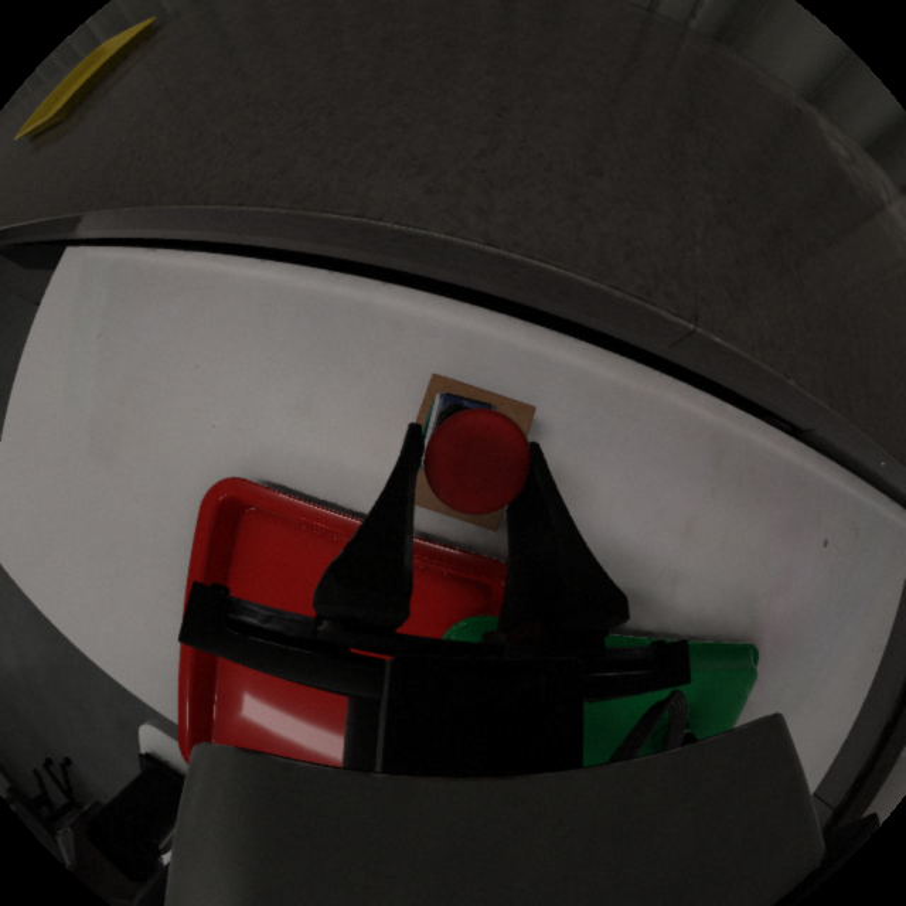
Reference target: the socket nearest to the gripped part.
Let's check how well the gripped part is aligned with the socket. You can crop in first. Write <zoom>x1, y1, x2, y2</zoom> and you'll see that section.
<zoom>320, 300, 530, 510</zoom>
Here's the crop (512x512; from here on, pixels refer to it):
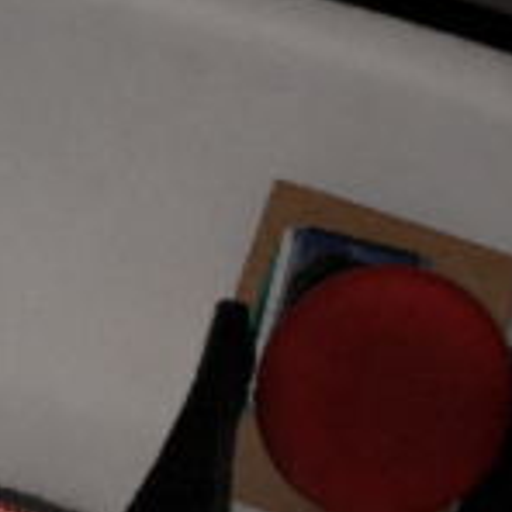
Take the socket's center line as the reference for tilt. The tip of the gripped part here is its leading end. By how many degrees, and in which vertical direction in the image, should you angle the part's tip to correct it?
17° down
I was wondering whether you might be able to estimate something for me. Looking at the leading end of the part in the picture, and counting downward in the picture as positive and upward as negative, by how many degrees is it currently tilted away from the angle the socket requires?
-17°
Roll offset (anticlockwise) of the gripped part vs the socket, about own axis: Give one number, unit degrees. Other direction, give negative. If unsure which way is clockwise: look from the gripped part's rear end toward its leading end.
5
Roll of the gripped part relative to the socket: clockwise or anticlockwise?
Anticlockwise
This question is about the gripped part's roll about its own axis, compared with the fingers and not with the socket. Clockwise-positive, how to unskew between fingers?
-3°
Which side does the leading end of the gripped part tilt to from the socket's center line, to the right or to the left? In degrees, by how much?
Left, 7°
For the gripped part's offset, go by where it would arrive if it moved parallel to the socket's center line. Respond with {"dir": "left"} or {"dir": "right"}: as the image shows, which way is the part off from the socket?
{"dir": "right"}
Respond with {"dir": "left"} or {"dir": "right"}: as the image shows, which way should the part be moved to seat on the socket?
{"dir": "left"}
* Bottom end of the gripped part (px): [330, 320]
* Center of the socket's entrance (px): [315, 339]
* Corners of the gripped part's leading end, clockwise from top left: [284, 229], [412, 261], [373, 408], [247, 381]
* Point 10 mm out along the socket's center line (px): [314, 334]
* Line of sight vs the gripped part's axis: 12°
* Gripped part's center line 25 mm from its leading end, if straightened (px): [330, 302]
